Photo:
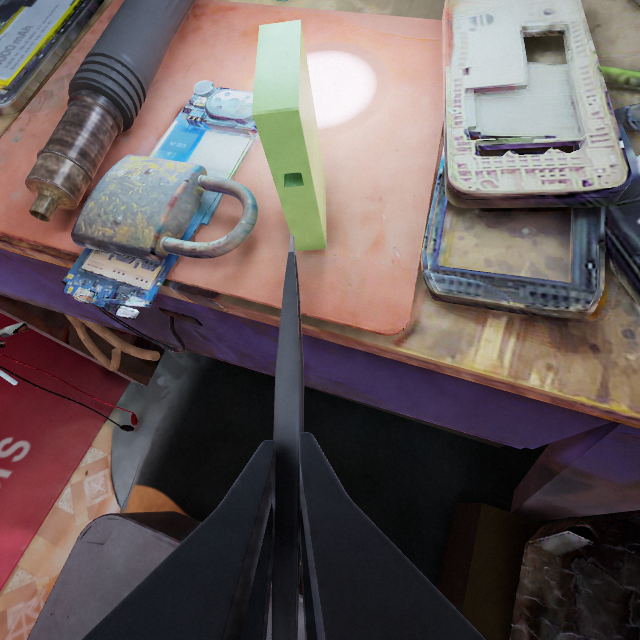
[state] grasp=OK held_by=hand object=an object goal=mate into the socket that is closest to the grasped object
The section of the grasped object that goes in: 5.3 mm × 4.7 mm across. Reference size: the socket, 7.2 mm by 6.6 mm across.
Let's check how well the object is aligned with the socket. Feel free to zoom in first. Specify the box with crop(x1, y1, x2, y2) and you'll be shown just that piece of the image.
crop(190, 100, 400, 310)
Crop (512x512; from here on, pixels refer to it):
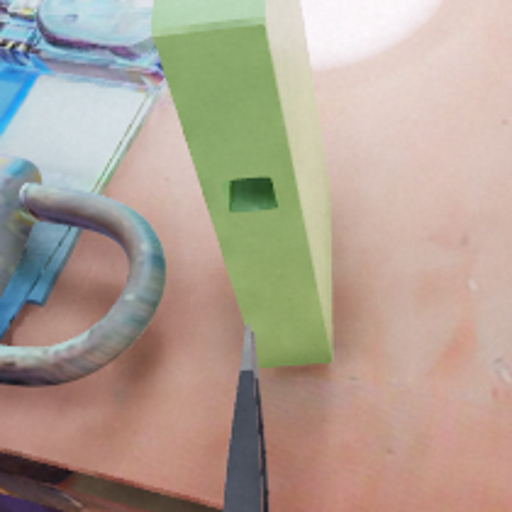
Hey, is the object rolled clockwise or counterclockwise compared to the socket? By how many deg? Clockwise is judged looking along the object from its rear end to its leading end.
6 degrees counterclockwise
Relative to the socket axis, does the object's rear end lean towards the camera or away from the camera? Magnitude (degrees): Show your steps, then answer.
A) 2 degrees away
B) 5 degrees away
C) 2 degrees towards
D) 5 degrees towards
Leading end at [250, 328]
20 mm back along its center line: [247, 469]
If it were straight, that would be at [246, 463]
The difference has a component of 6.6 px away from the camera
At about 3.79 px/mm, that's 6.6 / 3.79 = 1.7 mm
Its rear end leans asin(1.7 / 20) = 5° that way, so its leading end points towards the camera
=> B
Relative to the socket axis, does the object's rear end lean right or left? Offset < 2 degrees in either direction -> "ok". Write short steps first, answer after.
Leading end at [250, 328]
20 mm back along its center line: [247, 469]
If it were straight, that would be at [246, 463]
The difference has a component of 0.6 px right
At about 8.11 px/mm, that's 0.6 / 8.11 = 0.1 mm
Its rear end leans asin(0.1 / 20) = 0° that way
=> ok
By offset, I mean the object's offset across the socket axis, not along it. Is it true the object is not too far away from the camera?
Yes
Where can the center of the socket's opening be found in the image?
[249, 195]
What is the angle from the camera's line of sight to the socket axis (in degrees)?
47
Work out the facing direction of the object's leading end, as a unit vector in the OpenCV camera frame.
[0.00, -0.95, 0.33]
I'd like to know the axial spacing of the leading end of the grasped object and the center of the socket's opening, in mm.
24.5
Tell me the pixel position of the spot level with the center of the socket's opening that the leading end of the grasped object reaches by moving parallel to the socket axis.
[254, 184]
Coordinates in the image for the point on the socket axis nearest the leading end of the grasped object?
[245, 338]
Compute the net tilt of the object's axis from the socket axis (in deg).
5
